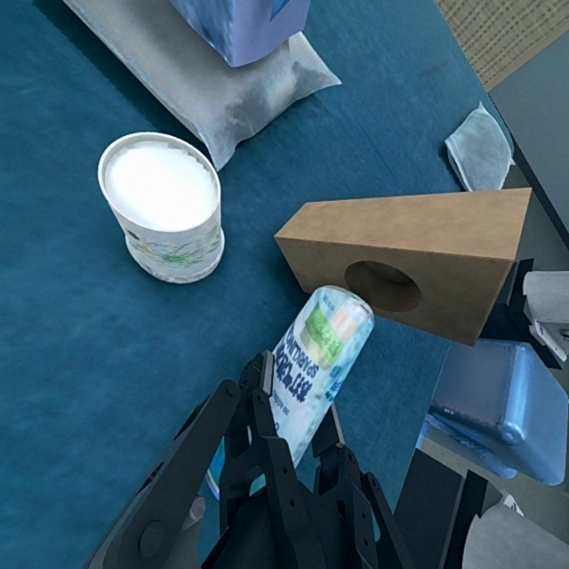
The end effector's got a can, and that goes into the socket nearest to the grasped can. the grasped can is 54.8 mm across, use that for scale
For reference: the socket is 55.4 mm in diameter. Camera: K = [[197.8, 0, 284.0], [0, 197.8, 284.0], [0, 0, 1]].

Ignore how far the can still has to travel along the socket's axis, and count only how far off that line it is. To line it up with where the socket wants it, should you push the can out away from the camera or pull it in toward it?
Pull in

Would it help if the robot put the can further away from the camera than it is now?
No

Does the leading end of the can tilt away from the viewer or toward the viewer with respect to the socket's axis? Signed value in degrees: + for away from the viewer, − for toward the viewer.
-5.6

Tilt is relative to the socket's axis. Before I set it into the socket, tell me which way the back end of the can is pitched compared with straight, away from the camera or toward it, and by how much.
Away from the camera by 5.6°

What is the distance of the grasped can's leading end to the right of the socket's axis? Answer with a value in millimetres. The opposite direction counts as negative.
-15.4
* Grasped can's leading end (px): [346, 302]
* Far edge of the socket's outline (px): [367, 303]
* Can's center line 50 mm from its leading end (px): [314, 352]
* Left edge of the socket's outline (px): [344, 271]
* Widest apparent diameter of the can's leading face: 60 px
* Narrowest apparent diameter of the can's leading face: 21 px
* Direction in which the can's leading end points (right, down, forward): [0.58, -0.77, 0.28]
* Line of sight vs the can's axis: 68.3 degrees
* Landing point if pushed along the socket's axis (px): [352, 292]
